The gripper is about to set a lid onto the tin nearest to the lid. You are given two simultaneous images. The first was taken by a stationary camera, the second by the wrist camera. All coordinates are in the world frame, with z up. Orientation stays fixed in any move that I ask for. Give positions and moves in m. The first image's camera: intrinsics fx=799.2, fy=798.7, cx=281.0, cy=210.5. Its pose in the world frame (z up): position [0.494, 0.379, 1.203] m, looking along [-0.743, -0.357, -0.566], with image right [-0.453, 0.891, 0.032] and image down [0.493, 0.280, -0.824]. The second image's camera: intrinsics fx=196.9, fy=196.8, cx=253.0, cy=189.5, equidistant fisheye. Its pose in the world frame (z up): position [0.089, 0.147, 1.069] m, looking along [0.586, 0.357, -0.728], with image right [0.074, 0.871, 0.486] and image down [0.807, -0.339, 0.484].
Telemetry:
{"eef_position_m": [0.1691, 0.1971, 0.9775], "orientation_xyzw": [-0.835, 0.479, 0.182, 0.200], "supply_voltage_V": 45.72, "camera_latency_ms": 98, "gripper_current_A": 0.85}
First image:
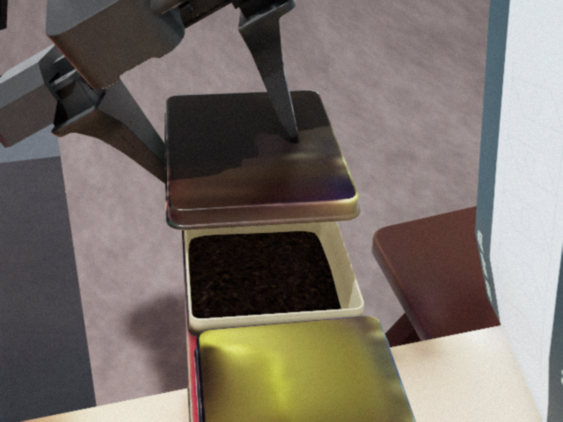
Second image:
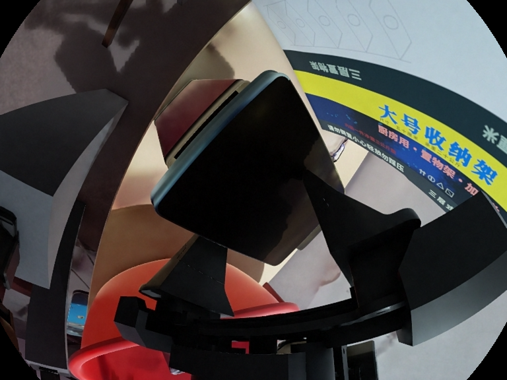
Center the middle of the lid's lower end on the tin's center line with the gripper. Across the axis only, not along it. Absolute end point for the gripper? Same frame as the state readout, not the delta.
[0.1747, 0.2084, 0.9775]

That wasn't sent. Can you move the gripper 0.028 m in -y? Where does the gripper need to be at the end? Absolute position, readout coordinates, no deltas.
[0.1691, 0.1691, 0.9775]
